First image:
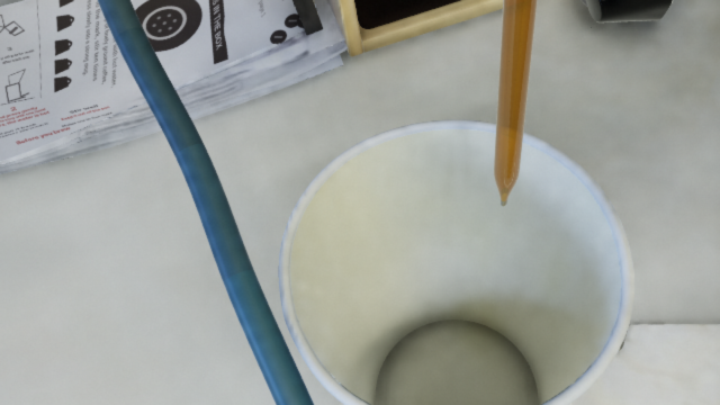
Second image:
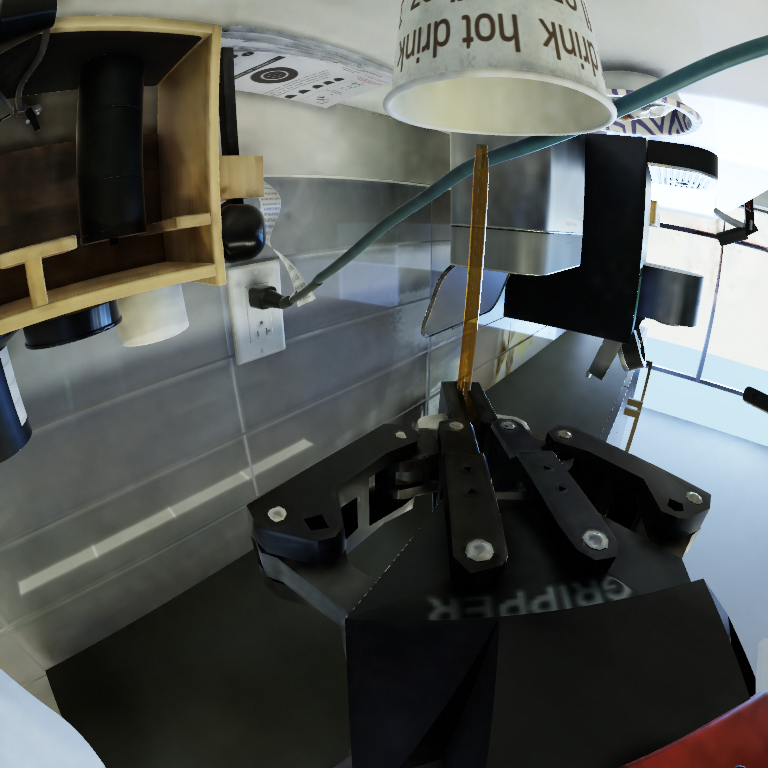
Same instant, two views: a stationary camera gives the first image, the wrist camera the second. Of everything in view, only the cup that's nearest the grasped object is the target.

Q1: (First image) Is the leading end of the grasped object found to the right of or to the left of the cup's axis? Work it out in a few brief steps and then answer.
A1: Leading end at (504, 199), cup at (448, 255)
Gap along the axis ≈ 16.2 mm
Pushed straight in, it lands at (501, 235)
Its miss has a component of 52.3 px to the right
Scale that way ≈ 4.04 px/mm
Offset = 52.3 / 4.04 = 12.9 mm
So: Right
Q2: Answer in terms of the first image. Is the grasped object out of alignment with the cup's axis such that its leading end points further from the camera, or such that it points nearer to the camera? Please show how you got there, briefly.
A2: Leading end at (504, 199)
50 mm back along its center line: (517, 34)
If it were straight, that would be at (516, 41)
The difference has a component of 7.4 px further from the camera
At about 4.06 px/mm, that's 7.4 / 4.06 = 1.8 mm
Its tail end leans asin(1.8 / 50) = 2° that way, so its leading end points nearer to the camera
So: Nearer
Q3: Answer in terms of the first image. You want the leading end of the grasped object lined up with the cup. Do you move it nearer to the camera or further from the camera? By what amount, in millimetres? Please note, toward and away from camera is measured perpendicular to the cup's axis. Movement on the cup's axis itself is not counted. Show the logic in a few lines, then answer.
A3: The first image: leading end at (504, 199), cup at (448, 255)
The second image: leading end at (482, 144), cup at (499, 112)
Let g be the gap along the axis, d the offset away from the first image's camera, and s the offset to the right in the first image
s ≈ 12.9 mm
In the first image it looks 12.6 mm out along the axis: 0.49 g + 0.87 d - 0.07 s = 12.6
In the second image it looks 12.2 mm out along the axis: 0.96 g - 0.27 s = 12.2
Solving: g = 16.3 mm, d = 6.3 mm
So: 6.3 mm nearer
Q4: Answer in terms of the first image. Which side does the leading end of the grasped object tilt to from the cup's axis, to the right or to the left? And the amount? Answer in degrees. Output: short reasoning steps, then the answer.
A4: Leading end at (504, 199)
50 mm back along its center line: (517, 34)
If it were straight, that would be at (516, 41)
The difference has a component of 1.3 px to the right
At about 5.85 px/mm, that's 1.3 / 5.85 = 0.2 mm
Its tail end leans asin(0.2 / 50) = 0° that way
So: 0 degrees
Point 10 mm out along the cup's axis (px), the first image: (447, 235)
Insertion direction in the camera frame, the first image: [0.13, 0.55, 0.83]
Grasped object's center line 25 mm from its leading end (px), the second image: (479, 211)
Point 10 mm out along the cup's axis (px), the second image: (500, 136)
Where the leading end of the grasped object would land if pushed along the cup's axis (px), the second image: (481, 102)
